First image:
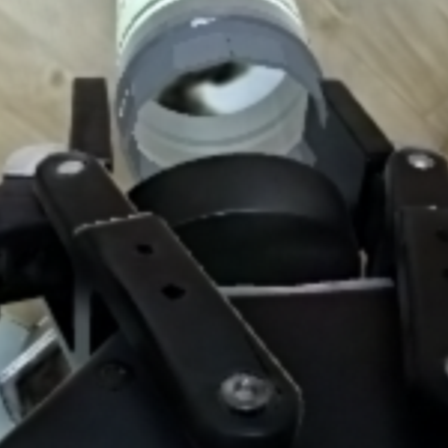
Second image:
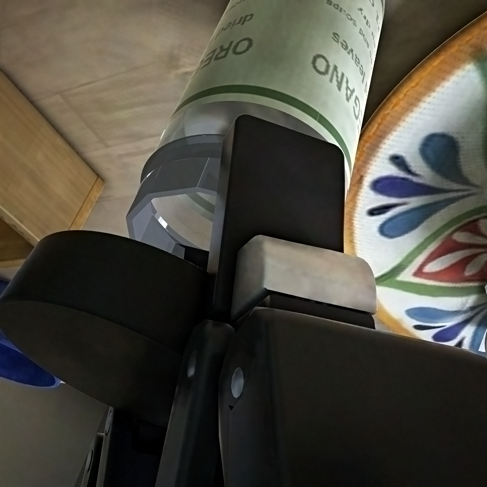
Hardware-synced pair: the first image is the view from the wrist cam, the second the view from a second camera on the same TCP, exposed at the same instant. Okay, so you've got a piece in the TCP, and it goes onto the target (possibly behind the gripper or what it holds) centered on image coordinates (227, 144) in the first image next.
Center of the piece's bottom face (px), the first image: [224, 240]
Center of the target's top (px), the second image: [223, 257]
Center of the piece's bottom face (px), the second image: [155, 313]
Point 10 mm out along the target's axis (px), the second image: [209, 297]
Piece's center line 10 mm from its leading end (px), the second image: [131, 360]
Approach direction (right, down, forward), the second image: [0.25, -0.79, 0.56]
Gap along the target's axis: 18.9 mm
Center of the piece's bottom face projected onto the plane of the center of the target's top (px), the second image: [186, 236]
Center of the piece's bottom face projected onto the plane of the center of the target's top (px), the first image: [215, 177]
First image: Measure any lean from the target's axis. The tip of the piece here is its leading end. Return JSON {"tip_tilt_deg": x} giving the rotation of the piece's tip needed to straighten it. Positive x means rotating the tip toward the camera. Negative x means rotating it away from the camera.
{"tip_tilt_deg": -5}
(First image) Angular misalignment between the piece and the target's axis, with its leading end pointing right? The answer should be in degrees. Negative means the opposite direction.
-1
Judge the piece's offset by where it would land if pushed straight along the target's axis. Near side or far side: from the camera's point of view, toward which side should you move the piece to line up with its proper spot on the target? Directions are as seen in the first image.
Near side
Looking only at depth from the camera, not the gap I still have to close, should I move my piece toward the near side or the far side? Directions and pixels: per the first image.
Toward the near side.
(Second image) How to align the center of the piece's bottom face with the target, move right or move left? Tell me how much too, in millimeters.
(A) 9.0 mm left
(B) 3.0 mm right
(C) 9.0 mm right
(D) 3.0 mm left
C
